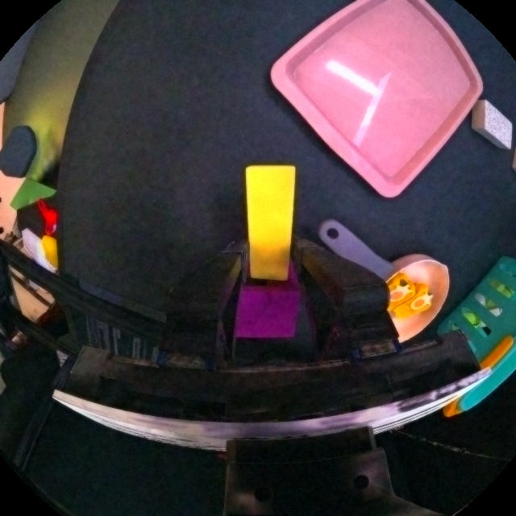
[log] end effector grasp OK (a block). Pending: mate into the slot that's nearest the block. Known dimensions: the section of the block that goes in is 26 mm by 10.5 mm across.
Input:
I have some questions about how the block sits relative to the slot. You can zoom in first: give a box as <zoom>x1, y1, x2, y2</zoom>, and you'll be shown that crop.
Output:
<zoom>170, 150, 350, 330</zoom>
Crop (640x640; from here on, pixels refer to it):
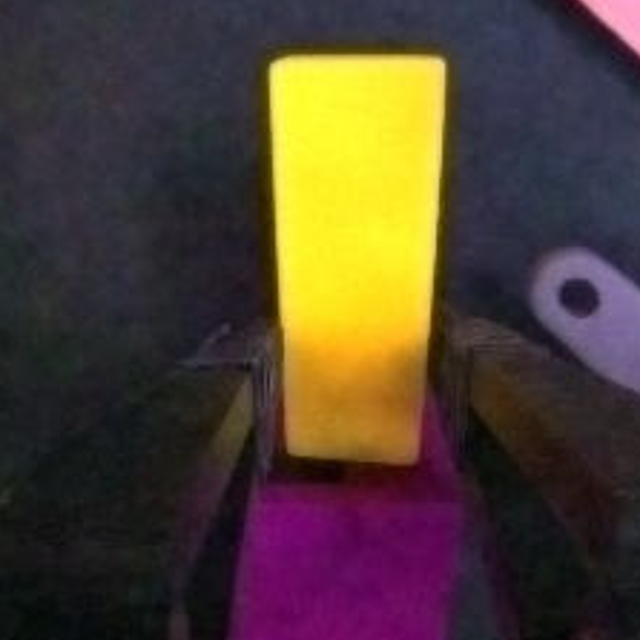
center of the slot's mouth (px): [276, 465]
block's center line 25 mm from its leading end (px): [355, 339]
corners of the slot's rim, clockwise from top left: [209, 448], [346, 449], [349, 483], [202, 481]
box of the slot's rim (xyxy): [202, 448, 349, 483]
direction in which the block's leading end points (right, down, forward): [0.02, 0.82, 0.57]
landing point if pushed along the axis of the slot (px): [354, 454]
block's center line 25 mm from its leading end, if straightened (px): [359, 330]
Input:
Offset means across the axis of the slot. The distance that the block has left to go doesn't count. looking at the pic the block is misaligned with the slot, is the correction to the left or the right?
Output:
to the left
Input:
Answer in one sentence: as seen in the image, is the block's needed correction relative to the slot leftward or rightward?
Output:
Its needed correction is leftward.
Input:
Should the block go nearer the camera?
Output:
Yes
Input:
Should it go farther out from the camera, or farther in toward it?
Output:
Farther in toward the camera, 5 mm.
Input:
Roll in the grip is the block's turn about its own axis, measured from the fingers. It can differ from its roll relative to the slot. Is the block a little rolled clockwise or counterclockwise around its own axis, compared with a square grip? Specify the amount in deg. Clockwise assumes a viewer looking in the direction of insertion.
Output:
9.6 deg clockwise
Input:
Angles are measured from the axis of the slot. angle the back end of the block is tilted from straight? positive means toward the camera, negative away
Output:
+7.8°
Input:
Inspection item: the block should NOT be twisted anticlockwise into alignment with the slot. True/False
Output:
False
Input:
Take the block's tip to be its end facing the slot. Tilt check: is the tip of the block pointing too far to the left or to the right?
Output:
right
